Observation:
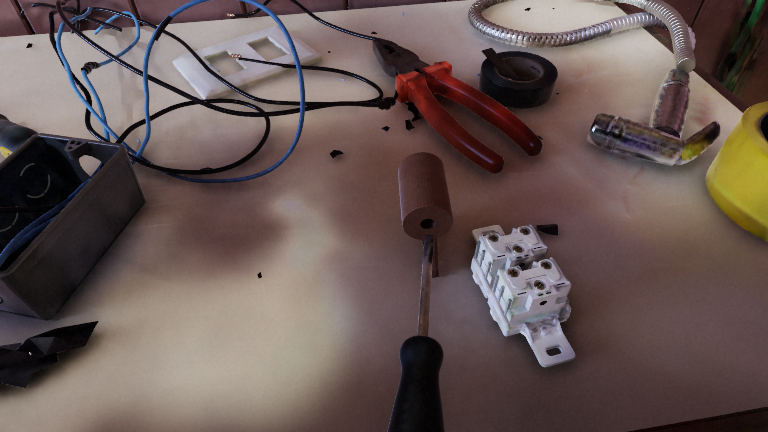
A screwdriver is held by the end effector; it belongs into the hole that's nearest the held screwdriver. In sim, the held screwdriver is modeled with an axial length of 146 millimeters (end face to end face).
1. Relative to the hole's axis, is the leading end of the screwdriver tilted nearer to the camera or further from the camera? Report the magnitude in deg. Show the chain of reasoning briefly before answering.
If it were straight, the screwdriver would be seen about 49° from end-on
It's seen about 46° from end-on
Its back end leans 49 - 46 = 3° nearer to the camera, so its leading end points further from the camera
So: 3° further

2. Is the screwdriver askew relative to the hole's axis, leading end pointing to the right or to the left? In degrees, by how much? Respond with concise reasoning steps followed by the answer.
Leading end at [429, 235]
50 mm back along its center line: [423, 317]
If it were straight, that would be at [440, 320]
The difference has a component of 15.7 px to the left
At about 2.26 px/mm, that's 15.7 / 2.26 = 6.9 mm
Its back end leans asin(6.9 / 50) = 8° that way, so its leading end points to the right
So: 8° right
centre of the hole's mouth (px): [427, 223]
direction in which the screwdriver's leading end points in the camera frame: [0.11, -0.69, 0.71]
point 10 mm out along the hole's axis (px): [429, 238]
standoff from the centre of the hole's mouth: 8.2 mm
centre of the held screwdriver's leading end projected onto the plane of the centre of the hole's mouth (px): [427, 223]
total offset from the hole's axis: 0.4 mm
